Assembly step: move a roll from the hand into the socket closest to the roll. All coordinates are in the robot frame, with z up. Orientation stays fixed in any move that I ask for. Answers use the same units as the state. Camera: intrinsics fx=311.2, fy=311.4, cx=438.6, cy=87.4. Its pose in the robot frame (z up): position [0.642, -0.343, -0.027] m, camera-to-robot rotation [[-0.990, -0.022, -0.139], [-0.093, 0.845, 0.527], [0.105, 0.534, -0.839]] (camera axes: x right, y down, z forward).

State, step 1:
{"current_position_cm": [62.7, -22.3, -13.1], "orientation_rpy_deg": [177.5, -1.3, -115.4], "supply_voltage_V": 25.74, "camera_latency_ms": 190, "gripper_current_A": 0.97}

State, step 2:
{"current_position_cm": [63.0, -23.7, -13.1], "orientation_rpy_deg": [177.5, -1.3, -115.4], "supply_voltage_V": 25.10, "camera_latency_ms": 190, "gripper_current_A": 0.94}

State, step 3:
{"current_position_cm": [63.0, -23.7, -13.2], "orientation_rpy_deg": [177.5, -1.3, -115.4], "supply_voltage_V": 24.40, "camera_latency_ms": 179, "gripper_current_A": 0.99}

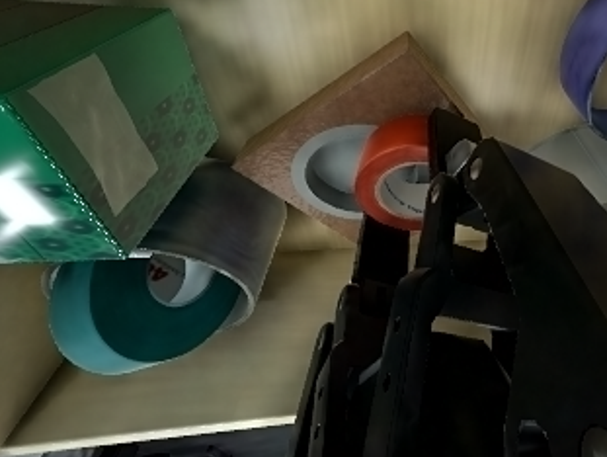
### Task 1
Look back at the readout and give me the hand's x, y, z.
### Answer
[63.0, -23.7, -13.2]
